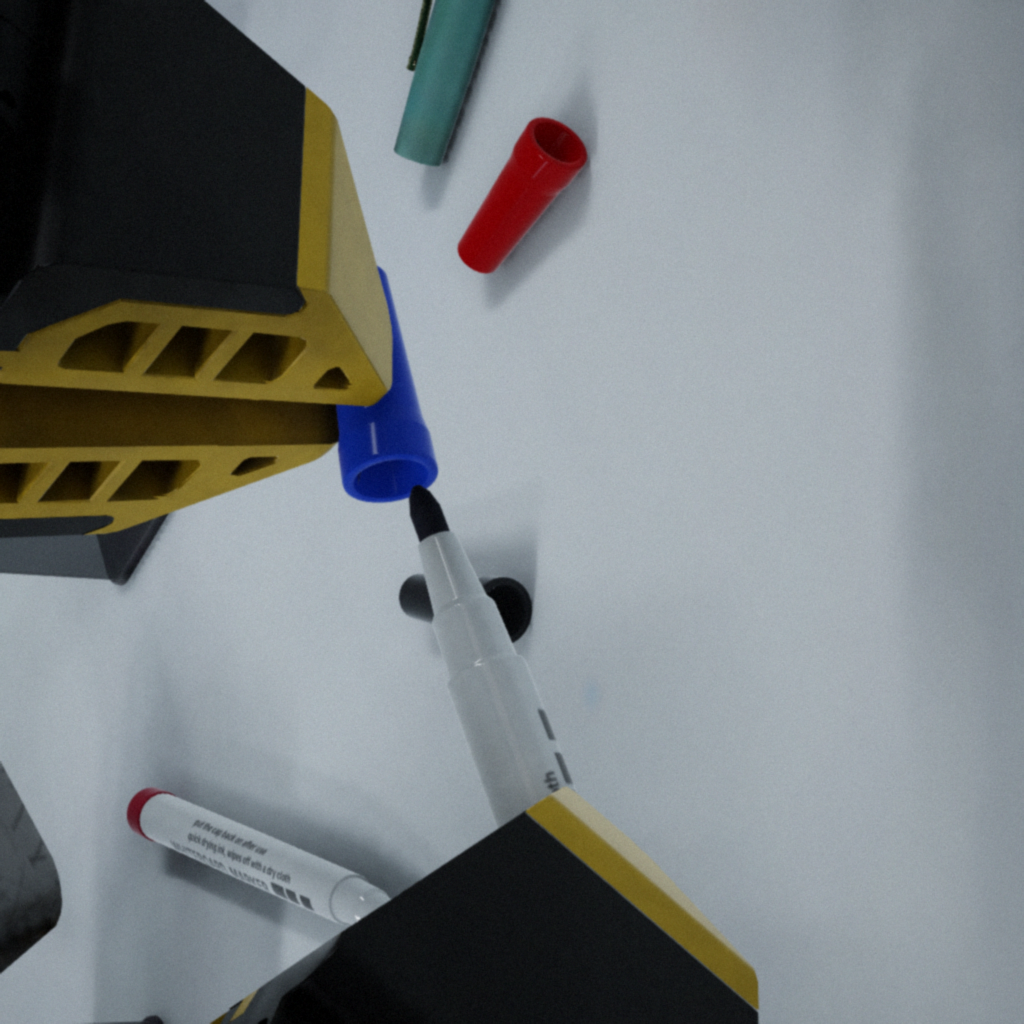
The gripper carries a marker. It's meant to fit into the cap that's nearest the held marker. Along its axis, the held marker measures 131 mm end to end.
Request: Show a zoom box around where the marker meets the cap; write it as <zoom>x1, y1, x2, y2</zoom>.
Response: <zoom>250, 400, 510, 660</zoom>
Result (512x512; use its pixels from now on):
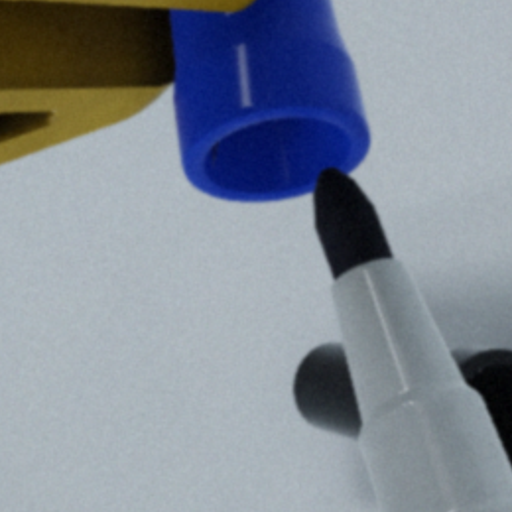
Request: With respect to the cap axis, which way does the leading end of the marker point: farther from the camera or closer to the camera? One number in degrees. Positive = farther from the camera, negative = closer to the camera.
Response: -7
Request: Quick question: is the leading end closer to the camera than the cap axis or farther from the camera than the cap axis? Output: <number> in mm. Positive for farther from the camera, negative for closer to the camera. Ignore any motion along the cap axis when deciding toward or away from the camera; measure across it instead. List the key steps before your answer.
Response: Leading end at [327, 170], cap at [277, 157]
Gap along the axis ≈ 2.8 mm
Pushed straight in, it lands at [320, 136]
Its miss has a component of 12.2 px closer to the camera
Scale that way ≈ 6.72 px/mm
Offset = 12.2 / 6.72 = 1.8 mm
=> -1.8
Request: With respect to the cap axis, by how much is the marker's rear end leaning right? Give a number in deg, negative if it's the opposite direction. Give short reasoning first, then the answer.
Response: Leading end at [327, 170]
20 mm back along its center line: [420, 419]
If it were straight, that would be at [373, 418]
The difference has a component of 45.6 px right
At about 14.31 px/mm, that's 45.6 / 14.31 = 3.2 mm
Its rear end leans asin(3.2 / 20) = 9° that way, so its leading end points left
=> 9
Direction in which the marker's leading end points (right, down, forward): [-0.34, -0.88, 0.34]
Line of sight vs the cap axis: 61°
